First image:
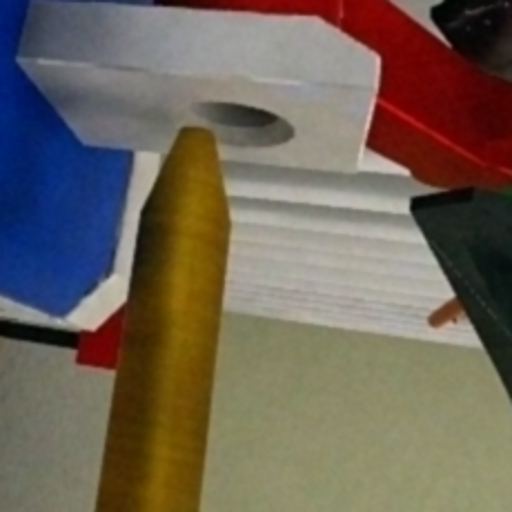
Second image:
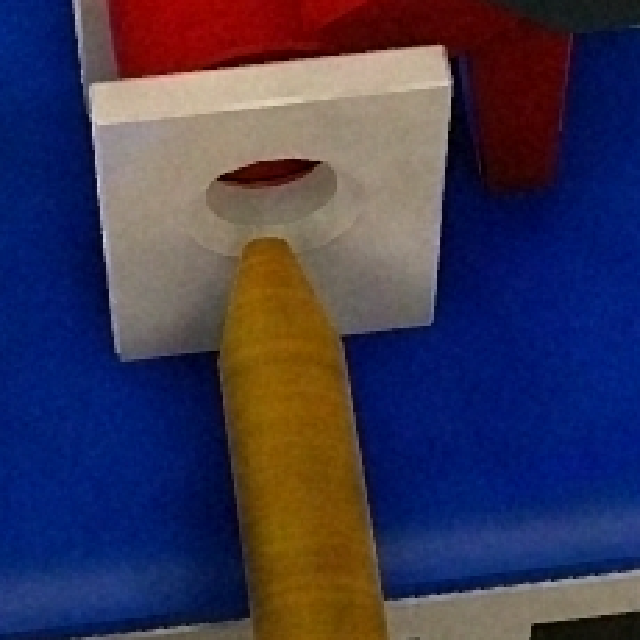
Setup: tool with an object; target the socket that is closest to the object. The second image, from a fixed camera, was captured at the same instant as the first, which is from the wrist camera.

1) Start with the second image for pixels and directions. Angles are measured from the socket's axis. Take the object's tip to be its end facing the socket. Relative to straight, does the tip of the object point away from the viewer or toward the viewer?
away

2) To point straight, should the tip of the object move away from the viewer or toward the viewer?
toward

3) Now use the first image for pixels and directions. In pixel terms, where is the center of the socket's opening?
[232, 124]

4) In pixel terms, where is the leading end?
[197, 132]

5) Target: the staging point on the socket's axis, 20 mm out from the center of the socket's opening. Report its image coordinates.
[195, 349]

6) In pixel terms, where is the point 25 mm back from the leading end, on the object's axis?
[158, 426]

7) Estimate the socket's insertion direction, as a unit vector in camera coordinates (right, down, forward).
[0.18, -0.93, 0.31]

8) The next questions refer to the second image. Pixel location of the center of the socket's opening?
[274, 206]

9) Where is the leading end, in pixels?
[265, 250]

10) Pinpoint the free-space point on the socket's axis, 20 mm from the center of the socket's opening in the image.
[317, 485]

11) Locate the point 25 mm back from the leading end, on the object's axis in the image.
[315, 595]

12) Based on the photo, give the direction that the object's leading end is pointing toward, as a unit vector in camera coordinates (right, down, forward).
[-0.11, -0.83, 0.54]

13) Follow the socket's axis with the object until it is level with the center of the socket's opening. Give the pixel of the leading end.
[262, 231]

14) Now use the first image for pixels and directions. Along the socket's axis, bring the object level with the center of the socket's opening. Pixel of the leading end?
[199, 117]

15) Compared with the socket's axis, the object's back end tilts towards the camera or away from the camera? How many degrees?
towards, 1°

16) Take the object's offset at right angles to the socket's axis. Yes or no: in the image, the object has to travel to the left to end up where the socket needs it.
No
